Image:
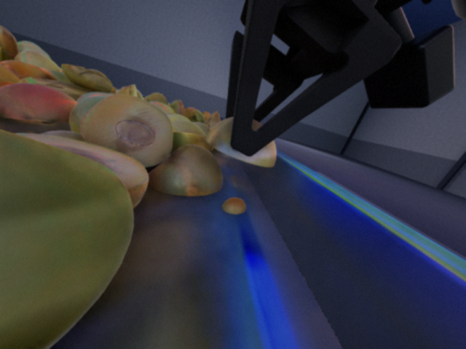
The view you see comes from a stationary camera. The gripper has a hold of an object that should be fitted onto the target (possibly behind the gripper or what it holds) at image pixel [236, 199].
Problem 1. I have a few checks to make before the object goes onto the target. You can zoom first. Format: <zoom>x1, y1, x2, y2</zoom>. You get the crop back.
<zoom>190, 110, 300, 220</zoom>
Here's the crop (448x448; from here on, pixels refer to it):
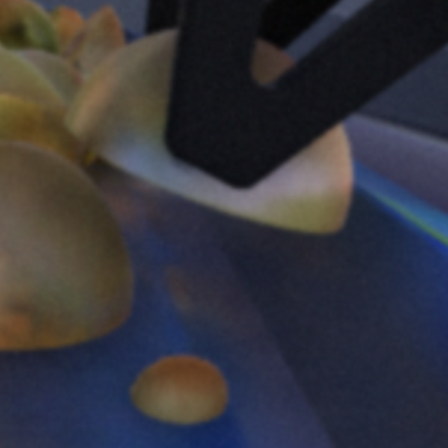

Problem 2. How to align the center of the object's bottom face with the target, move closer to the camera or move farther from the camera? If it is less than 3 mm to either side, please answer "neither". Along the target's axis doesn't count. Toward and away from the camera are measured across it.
neither

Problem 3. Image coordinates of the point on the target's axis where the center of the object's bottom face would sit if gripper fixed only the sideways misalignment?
(248, 186)

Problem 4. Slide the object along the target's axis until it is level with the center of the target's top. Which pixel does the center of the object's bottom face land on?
(151, 347)

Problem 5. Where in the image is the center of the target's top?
(190, 363)

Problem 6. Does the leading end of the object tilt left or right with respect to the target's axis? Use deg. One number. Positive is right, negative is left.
-5

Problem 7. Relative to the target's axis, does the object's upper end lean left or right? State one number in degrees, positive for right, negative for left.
+5

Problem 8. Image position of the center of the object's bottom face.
(203, 171)

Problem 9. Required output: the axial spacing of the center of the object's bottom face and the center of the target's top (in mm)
40.0

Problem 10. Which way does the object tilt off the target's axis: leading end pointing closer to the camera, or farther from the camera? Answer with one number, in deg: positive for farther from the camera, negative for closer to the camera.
-1

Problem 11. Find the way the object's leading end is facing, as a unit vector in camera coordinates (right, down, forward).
[-0.34, 0.88, 0.33]

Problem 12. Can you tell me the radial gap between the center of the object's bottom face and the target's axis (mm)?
9.2
